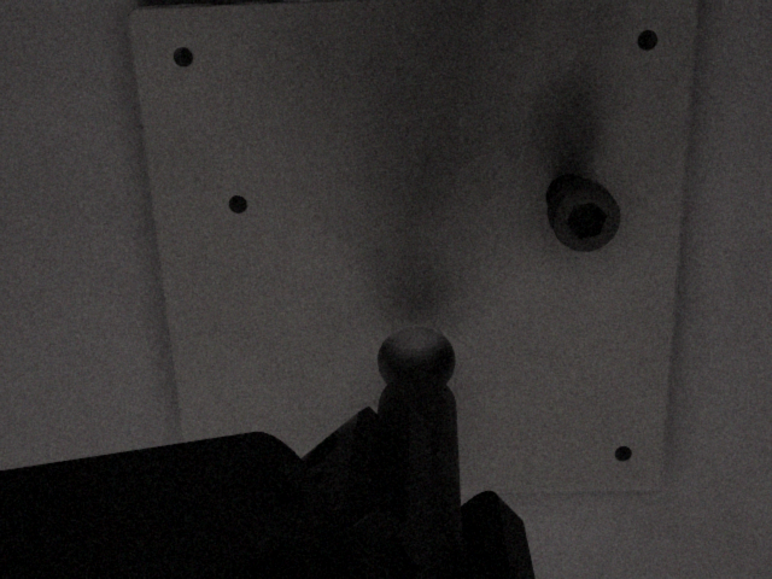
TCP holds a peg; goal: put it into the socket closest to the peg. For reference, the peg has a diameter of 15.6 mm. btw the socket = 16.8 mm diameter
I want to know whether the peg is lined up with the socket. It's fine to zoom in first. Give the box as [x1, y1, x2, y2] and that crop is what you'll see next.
[350, 290, 530, 470]
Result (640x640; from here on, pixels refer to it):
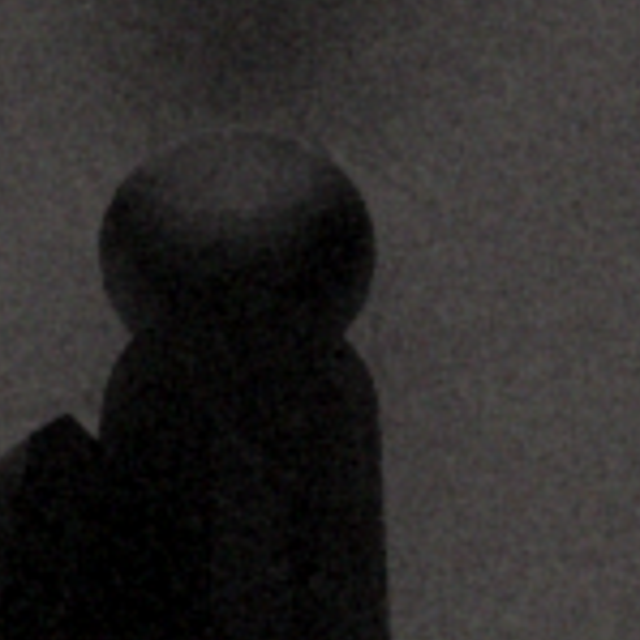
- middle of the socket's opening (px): (237, 254)
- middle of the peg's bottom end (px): (240, 415)
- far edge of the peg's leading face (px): (239, 536)
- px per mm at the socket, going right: 16.3
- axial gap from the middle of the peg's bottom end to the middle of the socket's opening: 18.5 mm
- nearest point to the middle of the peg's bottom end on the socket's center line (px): (235, 390)
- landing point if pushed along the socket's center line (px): (242, 277)
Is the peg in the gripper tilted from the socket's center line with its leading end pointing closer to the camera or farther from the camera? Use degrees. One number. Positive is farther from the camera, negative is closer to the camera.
-0.9
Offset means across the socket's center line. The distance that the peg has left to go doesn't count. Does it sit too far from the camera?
Yes.
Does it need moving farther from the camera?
No.
